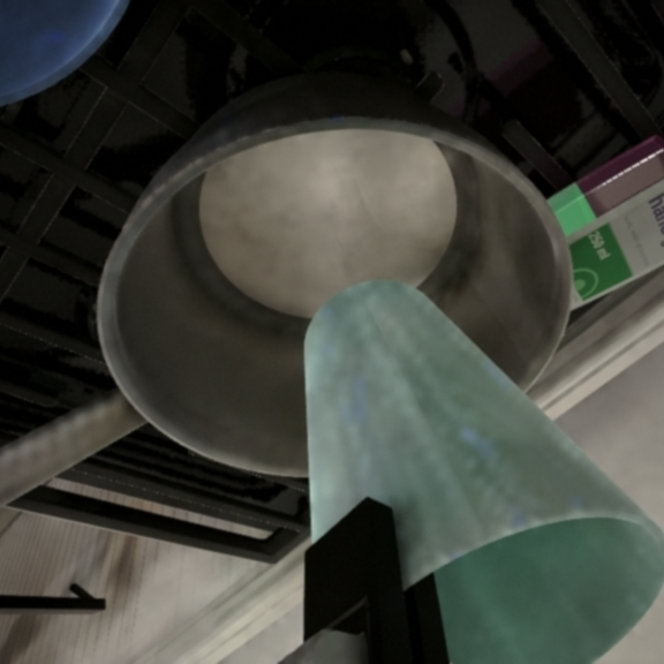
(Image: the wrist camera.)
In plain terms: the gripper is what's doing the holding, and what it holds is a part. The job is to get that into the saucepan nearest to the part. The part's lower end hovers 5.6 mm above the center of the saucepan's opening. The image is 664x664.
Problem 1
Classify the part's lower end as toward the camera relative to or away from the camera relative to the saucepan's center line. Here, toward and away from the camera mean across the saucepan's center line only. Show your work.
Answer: Leading end at (372, 336), saucepan at (354, 344)
Gap along the axis ≈ 5.6 mm
Pushed straight in, it lands at (370, 327)
Its miss has a component of 13.4 px toward the camera
Scale that way ≈ 1.75 px/mm
Offset = 13.4 / 1.75 = 7.7 mm
Final answer: toward

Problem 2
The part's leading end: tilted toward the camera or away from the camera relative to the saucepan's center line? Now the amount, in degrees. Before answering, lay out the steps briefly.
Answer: Leading end at (372, 336)
50 mm back along its center line: (408, 419)
If it were straight, that would be at (392, 434)
The difference has a component of 9.8 px toward the camera
At about 1.8 px/mm, that's 9.8 / 1.8 = 5.4 mm
Its back end leans asin(5.4 / 50) = 6° that way, so its leading end points away from the camera
Final answer: away, 6°

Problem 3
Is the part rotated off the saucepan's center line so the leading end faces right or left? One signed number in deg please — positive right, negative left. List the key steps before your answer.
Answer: Leading end at (372, 336)
50 mm back along its center line: (408, 419)
If it were straight, that would be at (392, 434)
The difference has a component of 18.6 px right
At about 2.93 px/mm, that's 18.6 / 2.93 = 6.3 mm
Its back end leans asin(6.3 / 50) = 7° that way, so its leading end points left
Final answer: -7
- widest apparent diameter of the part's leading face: 134 px
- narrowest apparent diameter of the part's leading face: 105 px
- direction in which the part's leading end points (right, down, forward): [-0.32, -0.55, 0.77]
